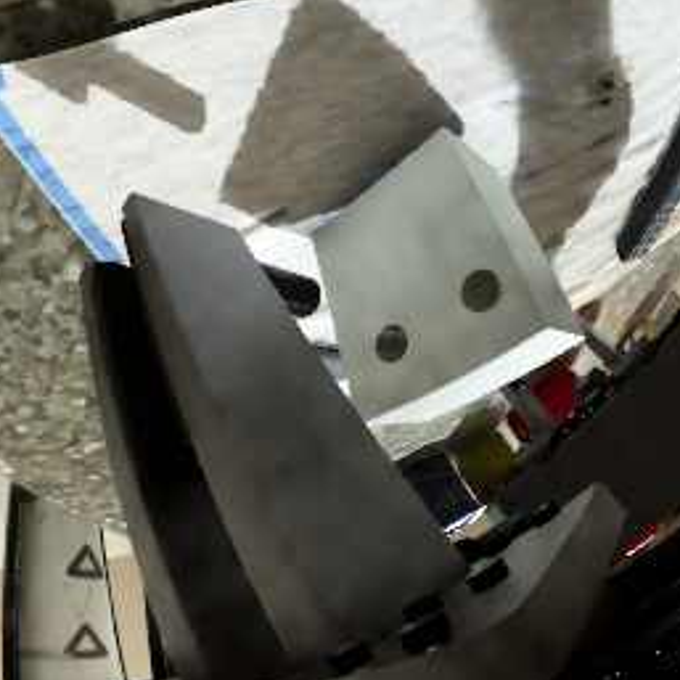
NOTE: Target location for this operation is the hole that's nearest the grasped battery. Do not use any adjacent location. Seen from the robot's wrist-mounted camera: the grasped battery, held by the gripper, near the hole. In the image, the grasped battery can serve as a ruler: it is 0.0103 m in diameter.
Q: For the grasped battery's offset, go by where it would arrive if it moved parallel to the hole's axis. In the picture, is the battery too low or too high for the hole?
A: It's too high in the picture.

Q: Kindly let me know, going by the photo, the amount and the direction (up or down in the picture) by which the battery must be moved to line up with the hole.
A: Down, 7.4 mm

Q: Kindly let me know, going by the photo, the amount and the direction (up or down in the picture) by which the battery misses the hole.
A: Up, 7.4 mm

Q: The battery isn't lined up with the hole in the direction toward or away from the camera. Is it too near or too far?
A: Too far

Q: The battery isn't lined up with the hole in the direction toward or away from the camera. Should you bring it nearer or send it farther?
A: Nearer
